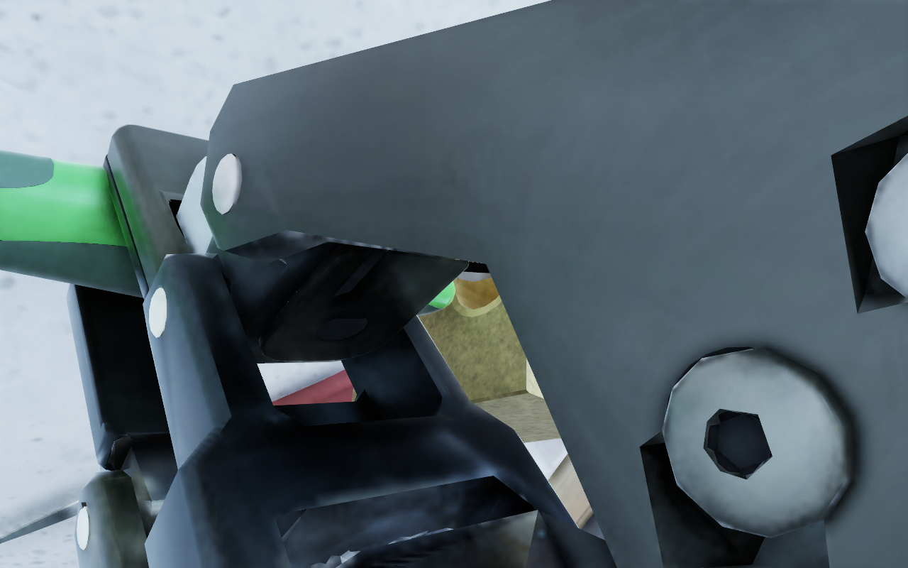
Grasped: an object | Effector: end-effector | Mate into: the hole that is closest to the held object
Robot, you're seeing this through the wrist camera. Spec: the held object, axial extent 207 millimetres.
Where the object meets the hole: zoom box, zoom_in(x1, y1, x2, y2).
zoom_in(360, 220, 530, 390)
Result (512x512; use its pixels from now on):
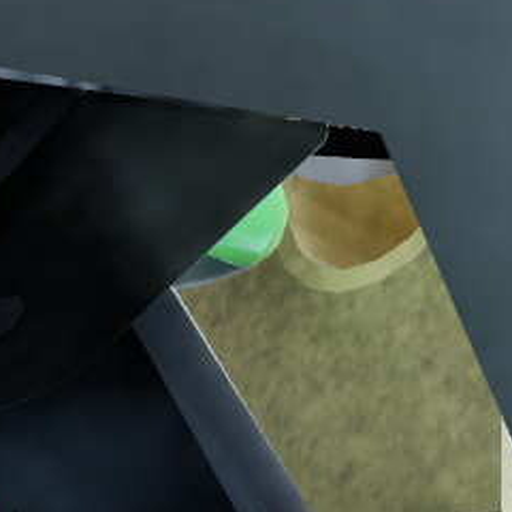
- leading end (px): (273, 217)
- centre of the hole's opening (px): (368, 167)
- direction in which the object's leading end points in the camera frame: [0.74, 0.14, 0.66]
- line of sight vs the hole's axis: 48°
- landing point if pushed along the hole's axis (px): (302, 231)
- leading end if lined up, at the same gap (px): (339, 151)

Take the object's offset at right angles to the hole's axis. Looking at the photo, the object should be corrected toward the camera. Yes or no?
Yes

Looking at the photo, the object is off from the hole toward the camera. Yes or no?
No

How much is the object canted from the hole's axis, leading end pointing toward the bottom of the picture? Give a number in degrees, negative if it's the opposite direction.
-12

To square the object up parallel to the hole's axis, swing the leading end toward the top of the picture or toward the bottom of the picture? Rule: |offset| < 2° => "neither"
down
